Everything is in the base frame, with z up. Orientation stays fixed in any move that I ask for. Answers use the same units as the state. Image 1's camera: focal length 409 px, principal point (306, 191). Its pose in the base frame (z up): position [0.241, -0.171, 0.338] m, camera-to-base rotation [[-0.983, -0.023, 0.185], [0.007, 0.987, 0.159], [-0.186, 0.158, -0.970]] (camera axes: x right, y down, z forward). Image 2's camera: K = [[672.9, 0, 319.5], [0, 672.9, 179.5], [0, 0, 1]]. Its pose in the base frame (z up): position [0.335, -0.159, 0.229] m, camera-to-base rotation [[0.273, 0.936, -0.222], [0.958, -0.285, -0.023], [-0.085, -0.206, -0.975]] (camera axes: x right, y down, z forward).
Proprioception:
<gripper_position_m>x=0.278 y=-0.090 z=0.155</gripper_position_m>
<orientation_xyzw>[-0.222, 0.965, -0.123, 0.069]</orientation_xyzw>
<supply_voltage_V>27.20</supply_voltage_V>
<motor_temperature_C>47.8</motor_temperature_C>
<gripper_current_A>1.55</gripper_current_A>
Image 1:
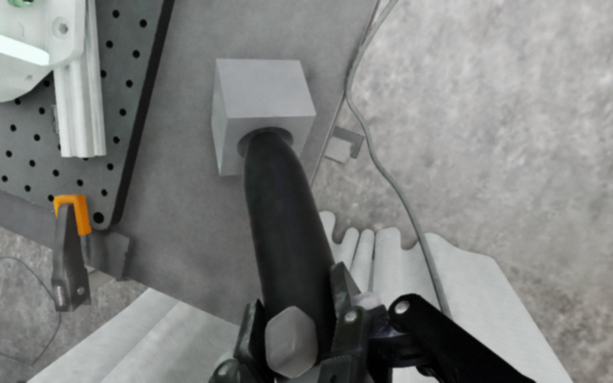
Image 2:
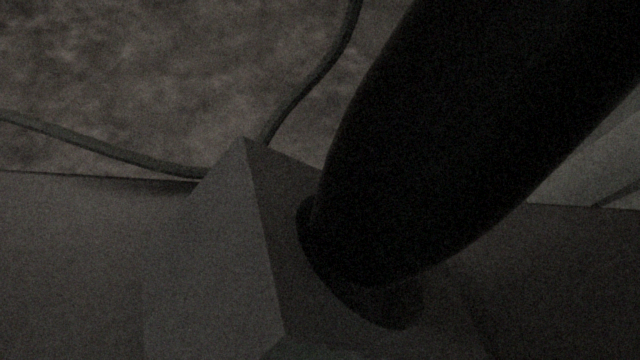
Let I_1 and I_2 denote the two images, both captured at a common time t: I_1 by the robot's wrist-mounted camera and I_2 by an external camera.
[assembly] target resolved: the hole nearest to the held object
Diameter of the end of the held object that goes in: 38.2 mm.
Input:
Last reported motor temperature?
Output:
47.8 C

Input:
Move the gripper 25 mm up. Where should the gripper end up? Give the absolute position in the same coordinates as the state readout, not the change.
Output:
x=0.278 y=-0.090 z=0.180

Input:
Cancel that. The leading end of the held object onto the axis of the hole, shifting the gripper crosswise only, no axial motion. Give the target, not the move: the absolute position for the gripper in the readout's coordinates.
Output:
x=0.279 y=-0.087 z=0.151
